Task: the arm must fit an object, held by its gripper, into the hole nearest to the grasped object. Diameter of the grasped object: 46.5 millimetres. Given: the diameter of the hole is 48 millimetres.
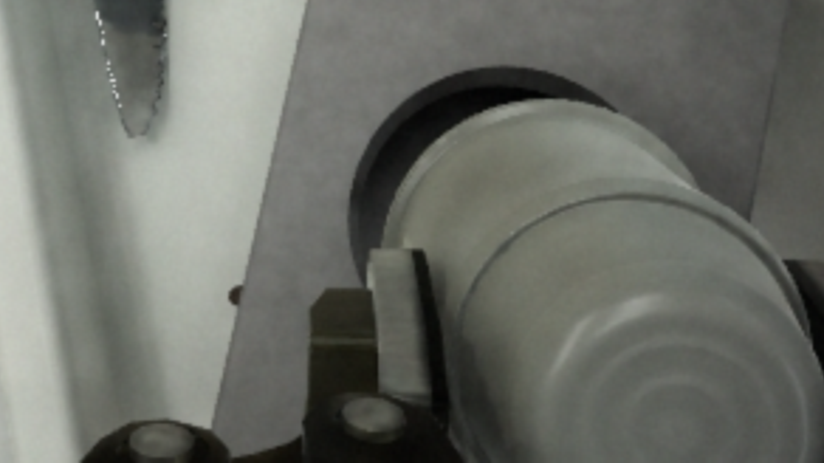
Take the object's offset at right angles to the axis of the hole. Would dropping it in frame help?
No

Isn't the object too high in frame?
No

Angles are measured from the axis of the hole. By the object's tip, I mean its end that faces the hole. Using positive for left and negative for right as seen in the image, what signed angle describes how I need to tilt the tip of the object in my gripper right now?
-5°

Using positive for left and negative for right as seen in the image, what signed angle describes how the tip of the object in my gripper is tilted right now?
5°

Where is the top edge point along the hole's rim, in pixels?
[499, 66]

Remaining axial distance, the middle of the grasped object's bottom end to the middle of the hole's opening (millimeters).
Can't tell exactly when looking along the axis: roughly 9 to 31 mm. A look from the side would settle it.

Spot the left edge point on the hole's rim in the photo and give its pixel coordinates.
[348, 222]

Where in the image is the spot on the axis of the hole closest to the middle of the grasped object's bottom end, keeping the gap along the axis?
[508, 218]

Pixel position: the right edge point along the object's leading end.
[712, 256]

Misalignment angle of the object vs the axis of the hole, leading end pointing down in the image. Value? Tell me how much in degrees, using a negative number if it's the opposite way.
-13

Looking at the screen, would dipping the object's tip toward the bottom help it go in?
Yes

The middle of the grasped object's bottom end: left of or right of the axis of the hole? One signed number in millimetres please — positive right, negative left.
4.8

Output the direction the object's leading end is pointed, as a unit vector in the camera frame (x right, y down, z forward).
[0.09, -0.07, 0.99]

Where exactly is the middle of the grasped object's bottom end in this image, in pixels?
[544, 259]

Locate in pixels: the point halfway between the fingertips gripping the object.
[586, 329]

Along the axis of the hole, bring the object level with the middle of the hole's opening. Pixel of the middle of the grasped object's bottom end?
[538, 259]

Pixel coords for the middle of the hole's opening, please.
[505, 221]
